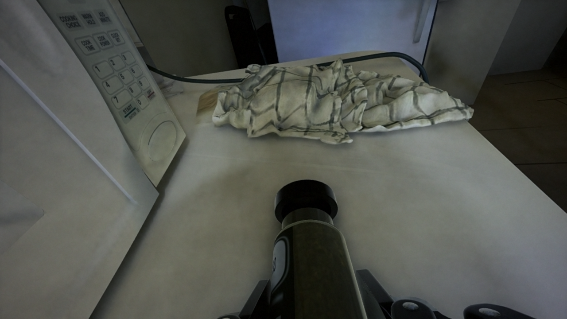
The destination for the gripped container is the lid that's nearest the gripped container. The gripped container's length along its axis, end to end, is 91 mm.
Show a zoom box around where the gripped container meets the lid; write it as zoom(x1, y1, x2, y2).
zoom(220, 109, 430, 319)
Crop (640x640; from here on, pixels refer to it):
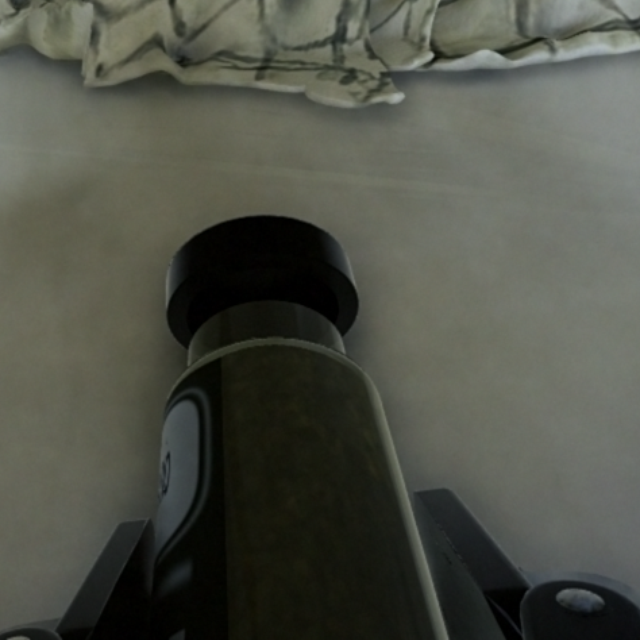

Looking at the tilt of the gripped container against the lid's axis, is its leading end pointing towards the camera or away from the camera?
Away

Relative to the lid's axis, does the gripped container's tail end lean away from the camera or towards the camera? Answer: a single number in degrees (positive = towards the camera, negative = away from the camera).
9

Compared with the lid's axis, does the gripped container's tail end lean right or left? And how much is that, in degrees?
Left, 1 degree

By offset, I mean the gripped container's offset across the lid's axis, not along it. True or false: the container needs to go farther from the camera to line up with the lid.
False

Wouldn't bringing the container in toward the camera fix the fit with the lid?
Yes
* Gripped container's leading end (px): [265, 356]
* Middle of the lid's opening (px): [262, 316]
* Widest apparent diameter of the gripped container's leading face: 155 px
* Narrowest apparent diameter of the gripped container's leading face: 105 px
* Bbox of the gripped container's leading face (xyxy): [188, 300, 343, 405]
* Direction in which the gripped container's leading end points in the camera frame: [0.02, -0.52, 0.85]
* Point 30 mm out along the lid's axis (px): [278, 448]
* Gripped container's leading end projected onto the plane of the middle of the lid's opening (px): [261, 324]
